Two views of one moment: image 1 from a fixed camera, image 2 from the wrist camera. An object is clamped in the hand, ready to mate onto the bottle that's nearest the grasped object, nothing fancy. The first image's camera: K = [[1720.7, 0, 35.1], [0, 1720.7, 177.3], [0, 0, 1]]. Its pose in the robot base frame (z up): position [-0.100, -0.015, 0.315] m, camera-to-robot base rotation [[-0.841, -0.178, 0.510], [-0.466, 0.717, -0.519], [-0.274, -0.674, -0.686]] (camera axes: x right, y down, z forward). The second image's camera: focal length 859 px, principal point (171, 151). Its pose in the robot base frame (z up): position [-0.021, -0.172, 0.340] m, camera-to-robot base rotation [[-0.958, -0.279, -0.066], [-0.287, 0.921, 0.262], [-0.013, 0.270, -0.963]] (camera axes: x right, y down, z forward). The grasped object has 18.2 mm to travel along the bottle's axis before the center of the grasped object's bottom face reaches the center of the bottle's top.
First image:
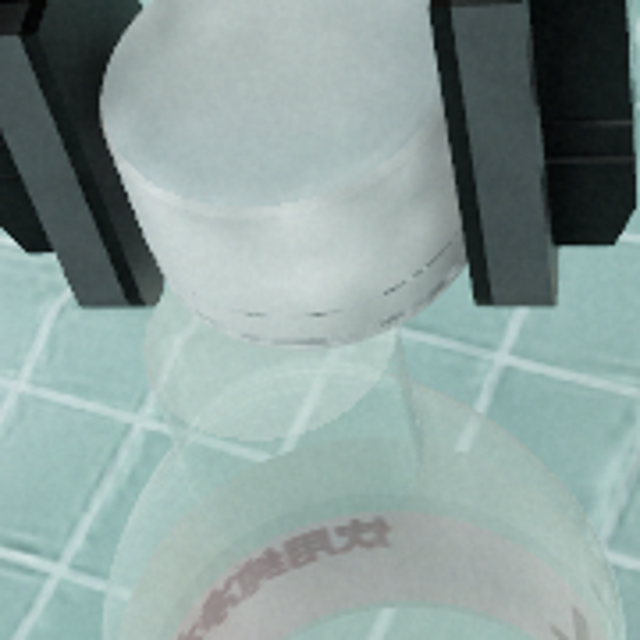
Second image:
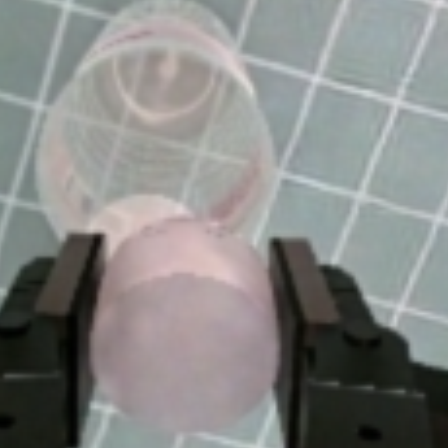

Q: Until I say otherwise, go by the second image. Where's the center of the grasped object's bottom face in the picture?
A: (186, 293)
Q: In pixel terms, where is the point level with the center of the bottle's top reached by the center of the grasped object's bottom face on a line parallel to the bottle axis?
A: (185, 254)
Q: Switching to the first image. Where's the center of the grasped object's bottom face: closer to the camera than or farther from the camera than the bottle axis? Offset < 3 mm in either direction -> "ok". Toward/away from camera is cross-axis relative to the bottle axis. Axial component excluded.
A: ok
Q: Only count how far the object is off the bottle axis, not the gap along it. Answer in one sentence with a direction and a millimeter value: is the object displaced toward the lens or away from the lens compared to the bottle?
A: It is displaced 2.3 mm toward the lens.
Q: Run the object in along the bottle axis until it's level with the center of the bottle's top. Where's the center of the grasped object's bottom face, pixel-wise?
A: (346, 331)
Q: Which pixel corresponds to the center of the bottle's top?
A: (267, 333)
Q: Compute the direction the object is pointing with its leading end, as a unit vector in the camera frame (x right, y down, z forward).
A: [0.30, 0.62, 0.73]
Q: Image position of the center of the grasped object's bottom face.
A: (317, 212)
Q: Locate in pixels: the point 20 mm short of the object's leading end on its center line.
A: (273, 70)
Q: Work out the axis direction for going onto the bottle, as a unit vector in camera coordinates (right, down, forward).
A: [0.27, 0.67, 0.69]
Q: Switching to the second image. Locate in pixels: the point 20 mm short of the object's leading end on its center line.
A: (184, 355)
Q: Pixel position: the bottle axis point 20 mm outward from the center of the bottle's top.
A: (141, 298)
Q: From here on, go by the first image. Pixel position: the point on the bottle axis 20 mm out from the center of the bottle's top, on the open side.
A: (229, 203)
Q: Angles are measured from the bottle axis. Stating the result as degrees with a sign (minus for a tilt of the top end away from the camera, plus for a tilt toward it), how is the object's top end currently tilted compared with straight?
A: +3.9°
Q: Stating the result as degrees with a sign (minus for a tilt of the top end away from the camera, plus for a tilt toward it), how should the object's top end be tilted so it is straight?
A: -3.9°
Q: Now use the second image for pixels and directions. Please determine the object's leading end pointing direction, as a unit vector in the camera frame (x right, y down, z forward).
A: [0.03, -0.34, 0.94]
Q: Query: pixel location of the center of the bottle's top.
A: (146, 255)
